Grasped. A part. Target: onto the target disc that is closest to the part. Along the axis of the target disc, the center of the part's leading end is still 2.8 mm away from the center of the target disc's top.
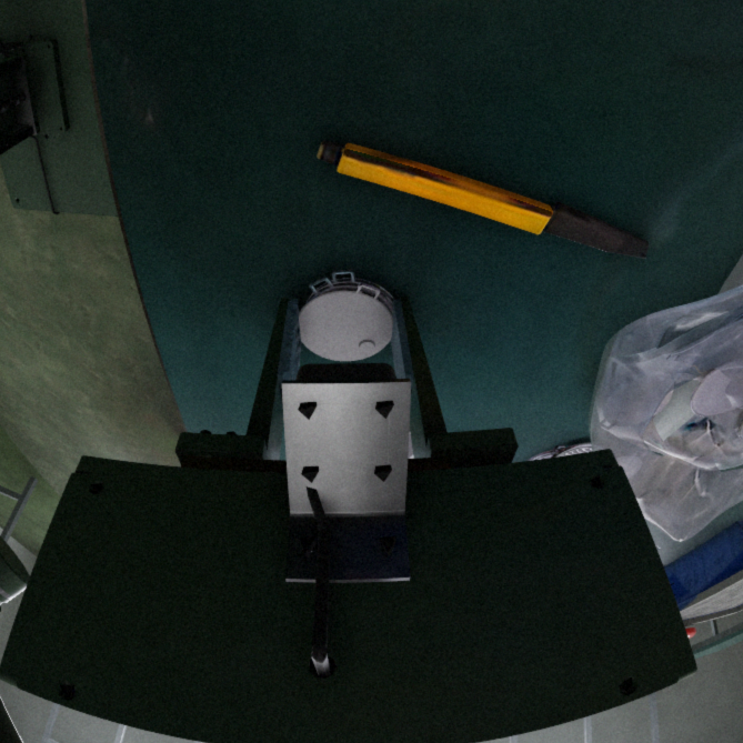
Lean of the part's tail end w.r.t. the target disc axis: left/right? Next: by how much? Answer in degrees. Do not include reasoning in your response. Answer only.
Right, 5°
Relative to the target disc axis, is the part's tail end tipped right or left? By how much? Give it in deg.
Right, 5°
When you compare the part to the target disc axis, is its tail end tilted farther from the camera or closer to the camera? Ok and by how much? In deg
Farther, 1°
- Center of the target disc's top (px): (347, 318)
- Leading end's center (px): (347, 322)
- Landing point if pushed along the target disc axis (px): (347, 318)
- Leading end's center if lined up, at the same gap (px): (347, 322)
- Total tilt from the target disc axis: 5°
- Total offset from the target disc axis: 0.1 mm
